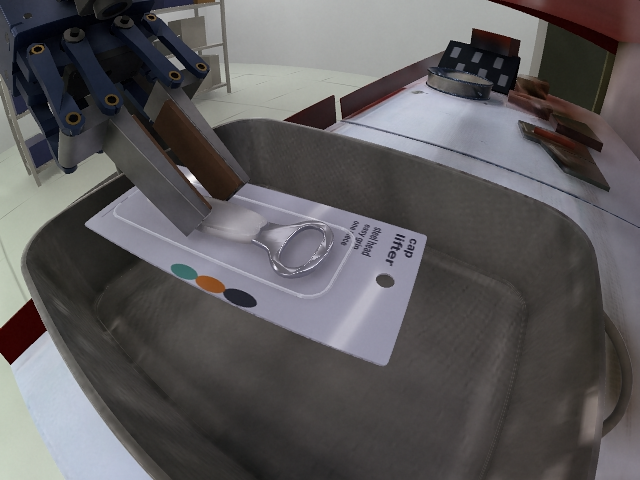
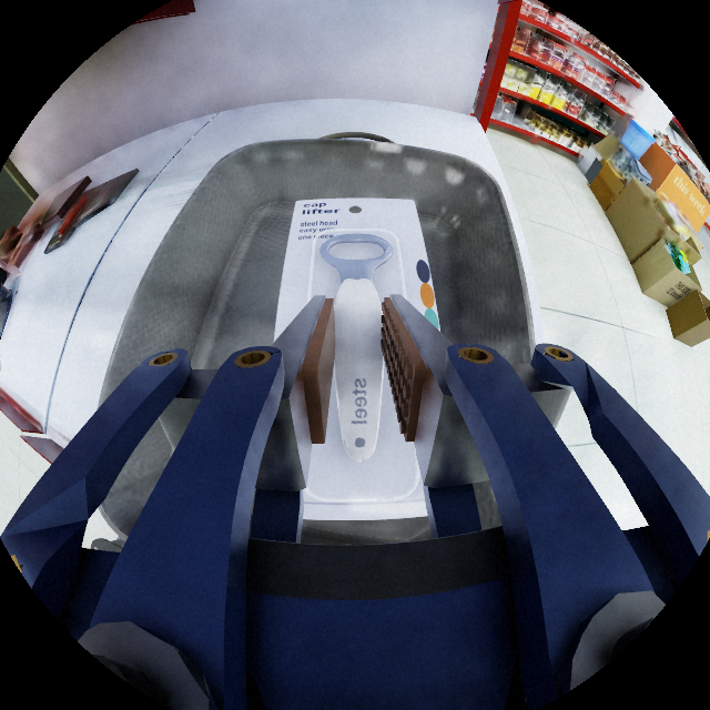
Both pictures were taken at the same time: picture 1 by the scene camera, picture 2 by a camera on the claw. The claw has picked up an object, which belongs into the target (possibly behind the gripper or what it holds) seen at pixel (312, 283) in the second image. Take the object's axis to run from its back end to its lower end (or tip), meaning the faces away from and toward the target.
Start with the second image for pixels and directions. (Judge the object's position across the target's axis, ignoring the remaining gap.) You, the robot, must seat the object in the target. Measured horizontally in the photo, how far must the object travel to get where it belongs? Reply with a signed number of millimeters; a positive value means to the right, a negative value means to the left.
-18.3 mm

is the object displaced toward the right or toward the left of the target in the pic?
toward the right

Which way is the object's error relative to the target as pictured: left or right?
Right

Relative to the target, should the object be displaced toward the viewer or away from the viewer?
Away from the viewer

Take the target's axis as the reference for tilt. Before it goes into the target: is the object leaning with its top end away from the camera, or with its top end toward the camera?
away
